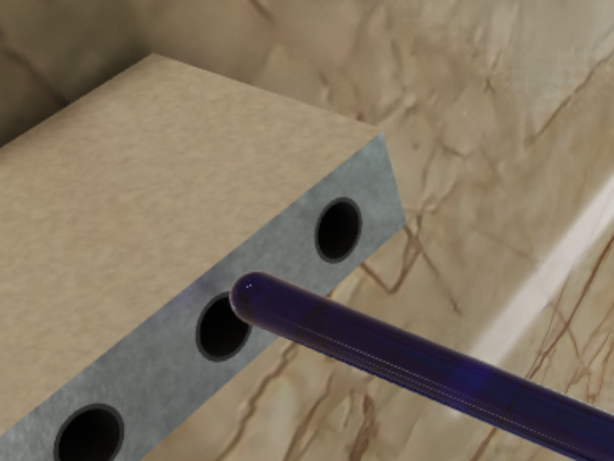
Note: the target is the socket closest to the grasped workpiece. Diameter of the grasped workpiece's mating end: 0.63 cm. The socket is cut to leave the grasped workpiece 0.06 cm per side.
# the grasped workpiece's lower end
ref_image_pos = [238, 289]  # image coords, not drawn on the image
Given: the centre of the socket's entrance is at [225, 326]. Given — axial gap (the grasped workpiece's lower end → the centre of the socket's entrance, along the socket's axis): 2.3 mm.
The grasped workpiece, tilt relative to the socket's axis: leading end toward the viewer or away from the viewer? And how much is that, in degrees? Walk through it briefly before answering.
Leading end at [238, 289]
30 mm back along its center line: [450, 377]
If it were straight, that would be at [450, 372]
The difference has a component of 1.7 px away from the viewer
At about 4.92 px/mm, that's 1.7 / 4.92 = 0.3 mm
Its rear end leans asin(0.3 / 30) = 1° that way, so its leading end points toward the viewer
Answer: toward, 1 degree
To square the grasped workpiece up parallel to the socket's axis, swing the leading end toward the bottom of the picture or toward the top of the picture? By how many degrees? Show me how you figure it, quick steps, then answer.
Leading end at [238, 289]
30 mm back along its center line: [450, 377]
If it were straight, that would be at [450, 372]
The difference has a component of 4.8 px toward the bottom of the picture
At about 9.03 px/mm, that's 4.8 / 9.03 = 0.5 mm
Its rear end leans asin(0.5 / 30) = 1° that way, so its leading end points toward the top of the picture
Answer: down, 1 degree
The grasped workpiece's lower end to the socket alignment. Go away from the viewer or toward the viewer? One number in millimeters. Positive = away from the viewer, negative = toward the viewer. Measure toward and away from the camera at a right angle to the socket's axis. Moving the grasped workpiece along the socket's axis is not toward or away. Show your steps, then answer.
Leading end at [238, 289], socket at [225, 326]
Gap along the axis ≈ 2.3 mm
Pushed straight in, it lands at [223, 284]
Its miss has a component of 17.7 px toward the viewer
Scale that way ≈ 6.2 px/mm
Offset = 17.7 / 6.2 = 2.9 mm
Answer: 2.9
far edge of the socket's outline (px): [246, 334]
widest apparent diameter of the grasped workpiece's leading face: 47 px
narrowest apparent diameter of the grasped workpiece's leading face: 34 px
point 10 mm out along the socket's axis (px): [291, 353]
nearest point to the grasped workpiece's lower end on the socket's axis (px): [239, 332]
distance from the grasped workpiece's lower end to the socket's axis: 5.5 mm
